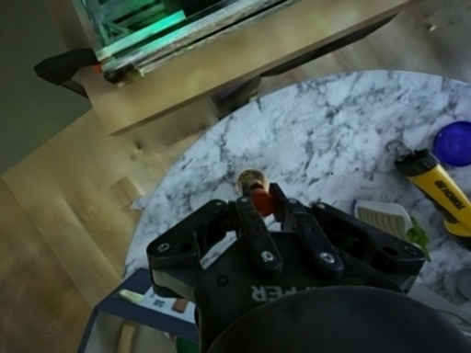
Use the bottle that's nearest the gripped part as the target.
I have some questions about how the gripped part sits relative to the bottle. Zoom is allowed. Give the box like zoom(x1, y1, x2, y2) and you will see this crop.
zoom(210, 140, 310, 240)
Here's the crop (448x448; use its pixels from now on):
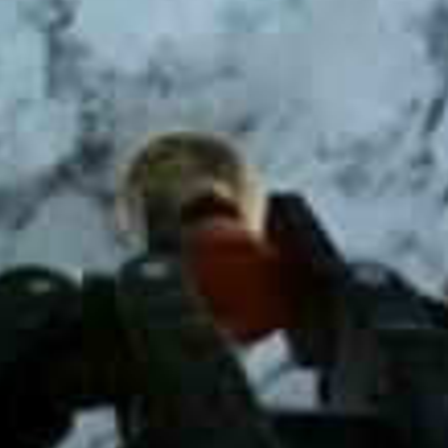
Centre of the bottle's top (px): [206, 233]
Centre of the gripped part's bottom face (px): [218, 266]
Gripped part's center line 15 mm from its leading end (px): [231, 291]
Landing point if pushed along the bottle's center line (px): [214, 257]
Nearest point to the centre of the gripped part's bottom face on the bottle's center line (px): [209, 240]
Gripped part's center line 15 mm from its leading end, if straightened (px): [224, 279]
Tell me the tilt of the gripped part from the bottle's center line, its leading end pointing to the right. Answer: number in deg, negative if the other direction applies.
-6
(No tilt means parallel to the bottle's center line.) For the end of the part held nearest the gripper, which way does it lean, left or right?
right
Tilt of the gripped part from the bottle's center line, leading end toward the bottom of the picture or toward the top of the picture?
Up
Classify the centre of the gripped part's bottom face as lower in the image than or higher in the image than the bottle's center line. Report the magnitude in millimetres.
Lower, 5.7 mm
